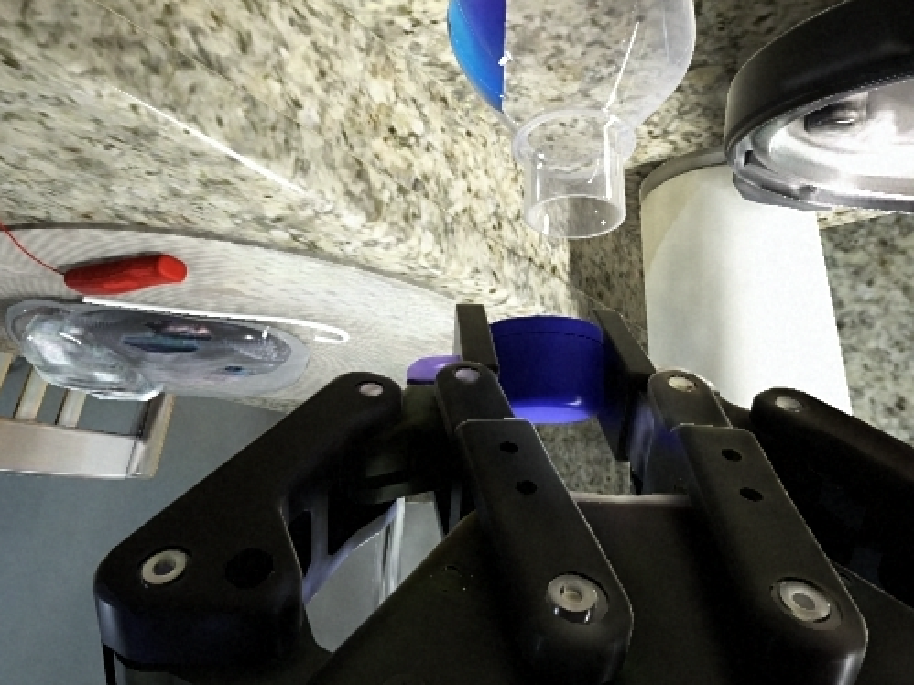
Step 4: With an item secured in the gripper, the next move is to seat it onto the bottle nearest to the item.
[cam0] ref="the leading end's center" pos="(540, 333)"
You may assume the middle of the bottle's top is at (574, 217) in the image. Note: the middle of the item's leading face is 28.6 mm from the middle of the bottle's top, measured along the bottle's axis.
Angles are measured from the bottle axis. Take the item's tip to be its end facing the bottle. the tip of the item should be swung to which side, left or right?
right
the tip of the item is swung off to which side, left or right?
left
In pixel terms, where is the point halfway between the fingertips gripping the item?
(531, 341)
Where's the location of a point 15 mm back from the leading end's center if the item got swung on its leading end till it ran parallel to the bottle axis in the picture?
(539, 394)
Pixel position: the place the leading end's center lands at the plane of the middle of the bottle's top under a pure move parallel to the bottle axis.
(540, 229)
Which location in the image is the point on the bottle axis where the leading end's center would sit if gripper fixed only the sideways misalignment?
(576, 325)
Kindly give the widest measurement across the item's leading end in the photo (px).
122 px
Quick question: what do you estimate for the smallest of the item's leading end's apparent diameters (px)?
35 px
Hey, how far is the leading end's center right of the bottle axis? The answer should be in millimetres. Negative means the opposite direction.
-8.6
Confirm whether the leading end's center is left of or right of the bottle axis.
left
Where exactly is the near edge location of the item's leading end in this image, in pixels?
(538, 314)
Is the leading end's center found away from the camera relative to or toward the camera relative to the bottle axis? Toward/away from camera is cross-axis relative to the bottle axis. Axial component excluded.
away
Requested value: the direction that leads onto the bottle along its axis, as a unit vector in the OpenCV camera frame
[0.06, -0.92, 0.39]
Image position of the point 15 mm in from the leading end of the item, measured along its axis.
(541, 394)
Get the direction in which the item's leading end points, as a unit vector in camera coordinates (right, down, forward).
[0.03, -0.92, 0.38]
